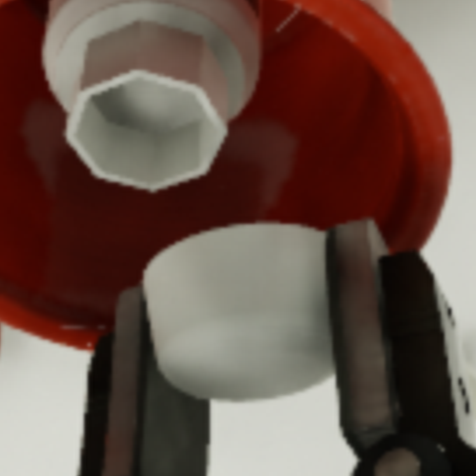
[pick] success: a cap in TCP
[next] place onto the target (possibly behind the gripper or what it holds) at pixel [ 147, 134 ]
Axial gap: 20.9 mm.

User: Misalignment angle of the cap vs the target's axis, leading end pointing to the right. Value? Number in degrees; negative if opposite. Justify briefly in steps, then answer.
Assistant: Leading end at (245, 274)
10 mm back along its center line: (251, 332)
If it were straight, that would be at (244, 326)
The difference has a component of 7.9 px to the right
At about 6.62 px/mm, that's 7.9 / 6.62 = 1.2 mm
Its rear end leans asin(1.2 / 10) = 7° that way, so its leading end points to the left
Answer: -7
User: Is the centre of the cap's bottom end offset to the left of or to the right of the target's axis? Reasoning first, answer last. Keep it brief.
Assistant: Leading end at (245, 274), target at (147, 134)
Gap along the axis ≈ 20.9 mm
Pushed straight on, it lands at (245, 178)
Its miss has a component of 99.8 px to the right
Scale that way ≈ 6.04 px/mm
Offset = 99.8 / 6.04 = 16.5 mm
Answer: right
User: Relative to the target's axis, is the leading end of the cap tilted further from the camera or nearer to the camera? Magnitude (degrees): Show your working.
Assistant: If it were straight, the cap would be seen about 51° from end-on
It's seen about 64° from end-on
Its rear end leans 64 - 51 = 13° further from the camera, so its leading end points nearer to the camera
Answer: nearer, 13°
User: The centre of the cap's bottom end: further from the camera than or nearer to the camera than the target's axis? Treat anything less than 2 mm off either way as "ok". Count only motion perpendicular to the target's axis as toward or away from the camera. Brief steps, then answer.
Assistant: Leading end at (245, 274), target at (147, 134)
Gap along the axis ≈ 20.9 mm
Pushed straight on, it lands at (245, 178)
Its miss has a component of 41.1 px further from the camera
Scale that way ≈ 4.36 px/mm
Offset = 41.1 / 4.36 = 9.4 mm
Answer: further
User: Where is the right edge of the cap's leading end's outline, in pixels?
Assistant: (347, 267)
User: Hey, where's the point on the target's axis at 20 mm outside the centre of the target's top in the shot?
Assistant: (139, 226)
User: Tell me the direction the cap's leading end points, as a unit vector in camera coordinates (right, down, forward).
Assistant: [-0.06, -0.91, 0.40]
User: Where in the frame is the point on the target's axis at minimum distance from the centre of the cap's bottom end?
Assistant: (139, 231)
